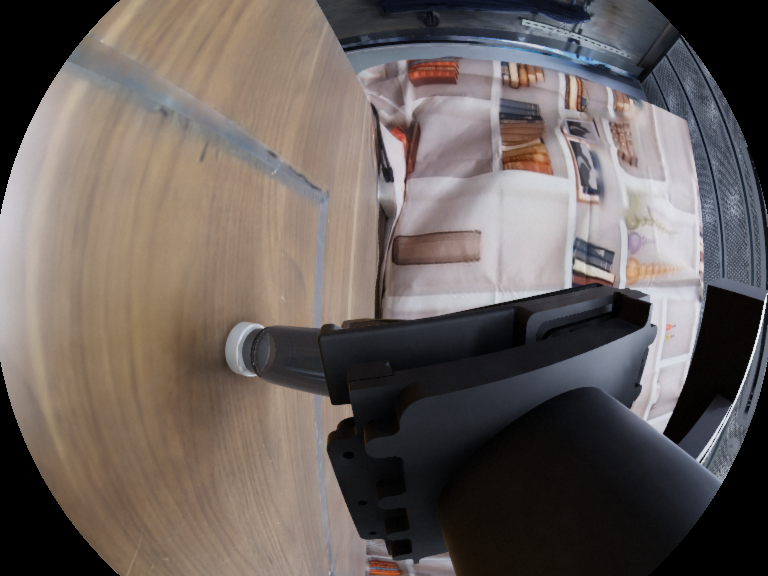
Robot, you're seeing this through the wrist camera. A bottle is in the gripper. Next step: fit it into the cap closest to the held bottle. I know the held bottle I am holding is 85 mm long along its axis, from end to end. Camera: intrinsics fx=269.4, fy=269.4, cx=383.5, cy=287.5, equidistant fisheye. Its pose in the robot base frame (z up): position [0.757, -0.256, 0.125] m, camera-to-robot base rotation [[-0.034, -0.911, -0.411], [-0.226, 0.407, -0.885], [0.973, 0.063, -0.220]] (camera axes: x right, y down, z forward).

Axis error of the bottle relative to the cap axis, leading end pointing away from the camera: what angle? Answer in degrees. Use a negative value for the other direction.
+9.5
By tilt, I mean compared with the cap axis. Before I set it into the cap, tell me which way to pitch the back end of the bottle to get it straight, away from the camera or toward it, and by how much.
Away from the camera by 9.5°
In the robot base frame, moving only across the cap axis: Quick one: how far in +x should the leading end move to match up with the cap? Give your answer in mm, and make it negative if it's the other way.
-0.1
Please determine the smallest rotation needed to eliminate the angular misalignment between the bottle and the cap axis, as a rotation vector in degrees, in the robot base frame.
[6, -8, 0]
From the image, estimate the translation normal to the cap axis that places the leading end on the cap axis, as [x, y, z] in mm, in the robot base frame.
[-0.1, 0.2, 0.0]
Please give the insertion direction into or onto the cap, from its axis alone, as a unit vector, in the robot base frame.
[0.00, 0.00, -1.00]
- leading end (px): (259, 351)
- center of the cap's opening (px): (255, 350)
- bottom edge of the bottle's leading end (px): (256, 374)
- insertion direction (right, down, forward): [-0.97, -0.06, 0.22]
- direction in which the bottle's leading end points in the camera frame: [-0.93, 0.02, 0.36]
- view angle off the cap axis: 51.7 degrees
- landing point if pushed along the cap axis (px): (255, 350)
